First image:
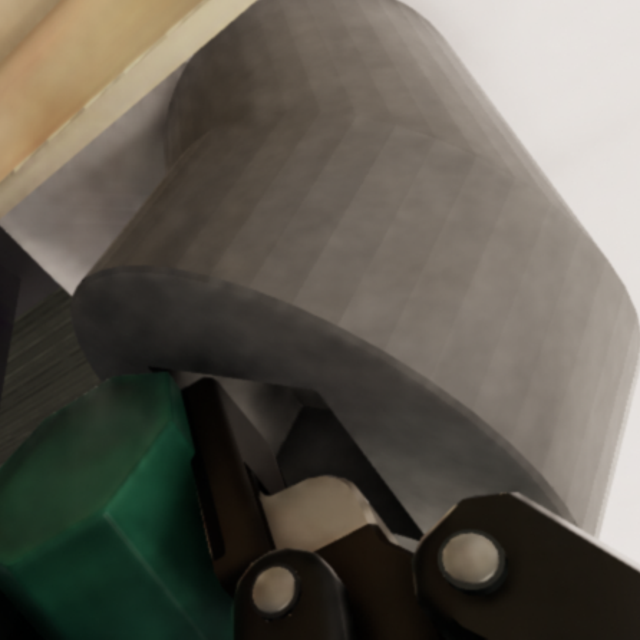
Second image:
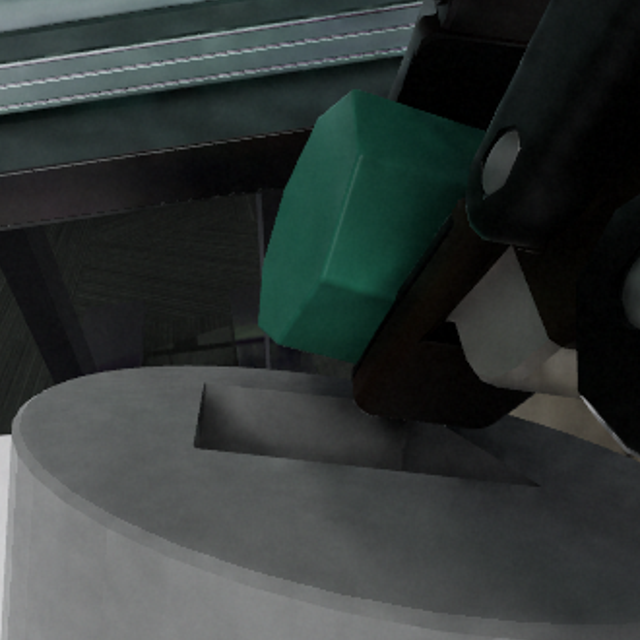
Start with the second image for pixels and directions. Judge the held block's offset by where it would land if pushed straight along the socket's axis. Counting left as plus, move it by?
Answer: 5.8 mm

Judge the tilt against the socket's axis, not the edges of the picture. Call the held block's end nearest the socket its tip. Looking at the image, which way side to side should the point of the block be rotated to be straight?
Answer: Right

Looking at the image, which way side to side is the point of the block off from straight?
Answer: Left

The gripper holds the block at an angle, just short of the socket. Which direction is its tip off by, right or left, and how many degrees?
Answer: Left, 10 degrees

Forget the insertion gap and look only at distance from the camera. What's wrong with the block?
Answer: Too far from the camera.
